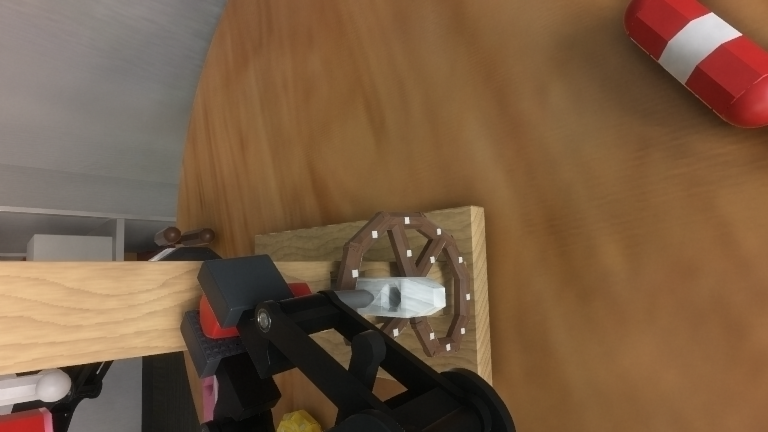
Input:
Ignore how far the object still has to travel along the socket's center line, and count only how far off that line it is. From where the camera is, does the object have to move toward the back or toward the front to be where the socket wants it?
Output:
front
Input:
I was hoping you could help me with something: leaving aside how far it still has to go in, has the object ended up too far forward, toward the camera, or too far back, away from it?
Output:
back
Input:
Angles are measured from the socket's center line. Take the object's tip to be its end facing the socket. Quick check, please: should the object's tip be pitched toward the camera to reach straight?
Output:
No
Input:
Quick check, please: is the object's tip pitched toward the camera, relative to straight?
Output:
Yes
